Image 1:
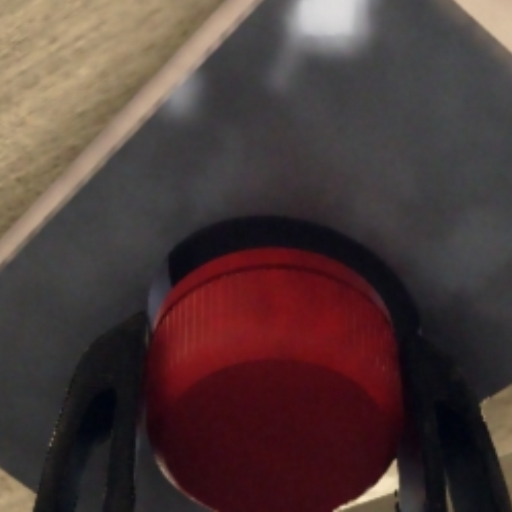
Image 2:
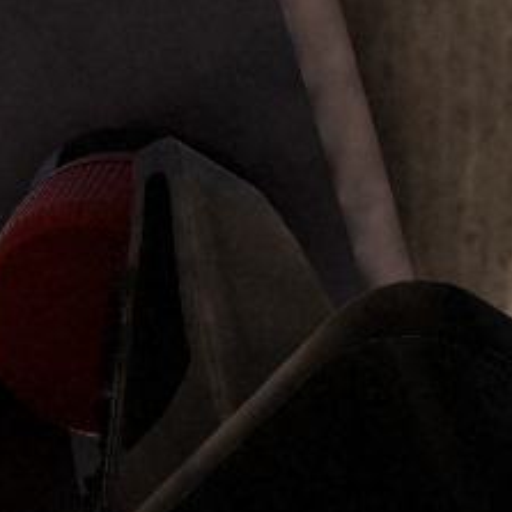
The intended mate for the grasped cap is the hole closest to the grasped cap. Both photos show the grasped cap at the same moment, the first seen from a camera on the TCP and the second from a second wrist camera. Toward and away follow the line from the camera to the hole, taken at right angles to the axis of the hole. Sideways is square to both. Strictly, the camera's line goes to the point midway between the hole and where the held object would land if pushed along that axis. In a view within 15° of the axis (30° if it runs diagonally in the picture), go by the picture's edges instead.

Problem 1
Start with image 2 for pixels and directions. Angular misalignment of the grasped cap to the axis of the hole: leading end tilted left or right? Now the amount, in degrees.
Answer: 1° left
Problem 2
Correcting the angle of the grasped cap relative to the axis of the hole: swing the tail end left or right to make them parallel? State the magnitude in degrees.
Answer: 1° left
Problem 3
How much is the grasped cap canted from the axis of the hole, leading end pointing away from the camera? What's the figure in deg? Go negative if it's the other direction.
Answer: 12
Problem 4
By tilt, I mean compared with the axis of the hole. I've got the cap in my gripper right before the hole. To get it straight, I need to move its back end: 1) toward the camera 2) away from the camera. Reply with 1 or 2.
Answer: 2
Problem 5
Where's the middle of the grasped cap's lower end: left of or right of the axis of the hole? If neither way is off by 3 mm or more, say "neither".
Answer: neither
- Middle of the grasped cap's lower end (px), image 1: (272, 344)
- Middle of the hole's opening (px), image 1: (282, 330)
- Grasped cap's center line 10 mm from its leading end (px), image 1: (274, 400)
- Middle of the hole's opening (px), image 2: (156, 254)
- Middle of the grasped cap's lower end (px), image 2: (130, 269)
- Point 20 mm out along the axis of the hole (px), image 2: (100, 350)
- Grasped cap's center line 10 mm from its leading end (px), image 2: (110, 306)
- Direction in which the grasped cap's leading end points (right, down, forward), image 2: [0.18, -0.38, 0.91]
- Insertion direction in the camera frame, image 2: [0.29, -0.51, 0.81]
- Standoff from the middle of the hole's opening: 5 mm
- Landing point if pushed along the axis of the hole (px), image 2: (143, 247)
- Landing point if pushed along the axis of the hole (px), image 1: (280, 319)
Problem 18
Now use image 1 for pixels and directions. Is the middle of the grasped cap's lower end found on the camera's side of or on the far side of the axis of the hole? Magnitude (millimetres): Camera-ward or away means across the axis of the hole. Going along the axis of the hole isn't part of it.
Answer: 2 mm to the camera's side
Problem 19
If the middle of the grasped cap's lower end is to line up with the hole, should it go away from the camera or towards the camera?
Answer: Away
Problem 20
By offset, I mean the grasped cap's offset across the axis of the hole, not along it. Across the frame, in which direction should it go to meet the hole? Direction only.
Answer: right
